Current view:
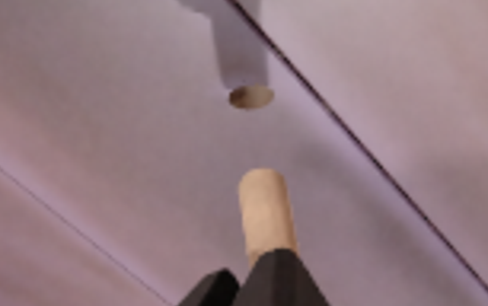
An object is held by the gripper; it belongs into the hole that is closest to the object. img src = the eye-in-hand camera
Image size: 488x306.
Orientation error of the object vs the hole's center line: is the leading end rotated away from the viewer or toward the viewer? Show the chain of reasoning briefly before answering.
If it were straight, the object would be seen about 60° from end-on
It's seen about 51° from end-on
Its back end leans 60 - 51 = 9° toward the viewer, so its leading end points away from the viewer
Answer: Away
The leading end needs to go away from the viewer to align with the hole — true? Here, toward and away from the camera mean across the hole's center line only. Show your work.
Leading end at [261, 181], hole at [251, 97]
Gap along the axis ≈ 9.2 mm
Pushed straight in, it lands at [253, 113]
Its miss has a component of 16.5 px away from the viewer
Scale that way ≈ 4.59 px/mm
Offset = 16.5 / 4.59 = 3.6 mm
Answer: No
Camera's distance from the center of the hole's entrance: 18.9 cm
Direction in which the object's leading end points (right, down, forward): [-0.03, -0.62, 0.79]
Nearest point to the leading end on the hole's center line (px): [259, 165]
